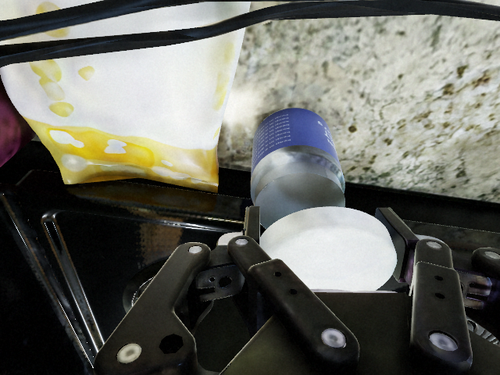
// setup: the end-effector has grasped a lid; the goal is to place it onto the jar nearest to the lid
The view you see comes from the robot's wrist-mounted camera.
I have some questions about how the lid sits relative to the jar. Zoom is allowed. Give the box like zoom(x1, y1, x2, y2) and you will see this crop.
zoom(200, 70, 480, 350)
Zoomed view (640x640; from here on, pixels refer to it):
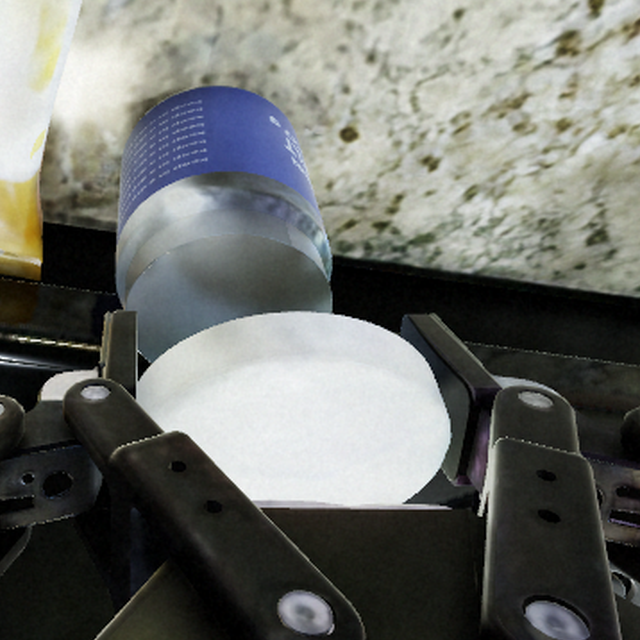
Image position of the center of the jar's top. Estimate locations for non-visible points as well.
(227, 317)
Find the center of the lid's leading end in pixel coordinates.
(278, 417)
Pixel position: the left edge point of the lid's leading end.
(130, 434)
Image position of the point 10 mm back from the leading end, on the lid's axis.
(285, 457)
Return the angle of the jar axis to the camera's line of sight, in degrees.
44.9 degrees
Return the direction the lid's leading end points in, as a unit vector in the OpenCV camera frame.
[0.03, -0.66, 0.75]
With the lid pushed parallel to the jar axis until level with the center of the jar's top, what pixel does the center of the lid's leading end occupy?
(252, 283)
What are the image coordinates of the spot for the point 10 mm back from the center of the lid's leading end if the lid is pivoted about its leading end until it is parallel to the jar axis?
(285, 456)
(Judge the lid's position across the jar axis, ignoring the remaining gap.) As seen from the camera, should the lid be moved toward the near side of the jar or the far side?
far
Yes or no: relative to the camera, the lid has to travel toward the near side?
No
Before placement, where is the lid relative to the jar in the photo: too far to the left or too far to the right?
It's too far to the right.
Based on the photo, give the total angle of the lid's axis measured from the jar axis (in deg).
1.1 degrees
